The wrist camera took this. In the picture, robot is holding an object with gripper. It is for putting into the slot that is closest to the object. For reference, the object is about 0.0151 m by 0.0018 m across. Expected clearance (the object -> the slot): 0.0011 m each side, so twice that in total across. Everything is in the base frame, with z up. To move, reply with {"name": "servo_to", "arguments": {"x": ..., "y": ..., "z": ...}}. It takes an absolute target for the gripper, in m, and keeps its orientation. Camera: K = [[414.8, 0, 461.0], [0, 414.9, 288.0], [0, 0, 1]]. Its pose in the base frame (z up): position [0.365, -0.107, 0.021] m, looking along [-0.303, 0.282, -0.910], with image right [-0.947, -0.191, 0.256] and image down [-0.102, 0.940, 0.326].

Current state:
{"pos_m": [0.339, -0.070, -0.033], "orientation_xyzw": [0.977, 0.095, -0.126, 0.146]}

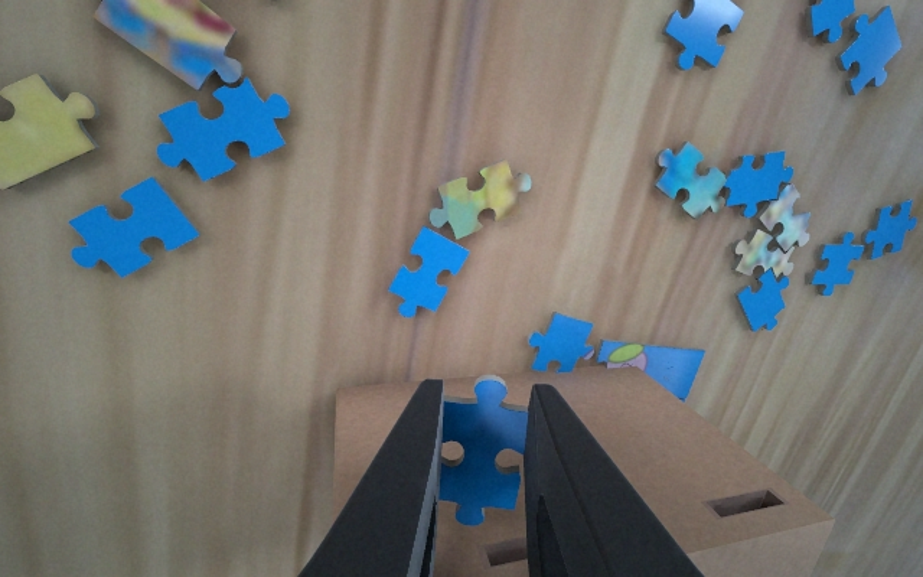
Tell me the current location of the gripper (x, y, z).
[0.339, -0.070, -0.033]
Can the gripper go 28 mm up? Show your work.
Now at [0.339, -0.070, -0.033]
Move by [0.000, 0.000, 0.028]
x: 0.339 + 0.000 = 0.339
y: -0.070 + 0.000 = -0.070
z: -0.033 + 0.028 = -0.005
So: {"name": "servo_to", "arguments": {"x": 0.339, "y": -0.070, "z": -0.005}}
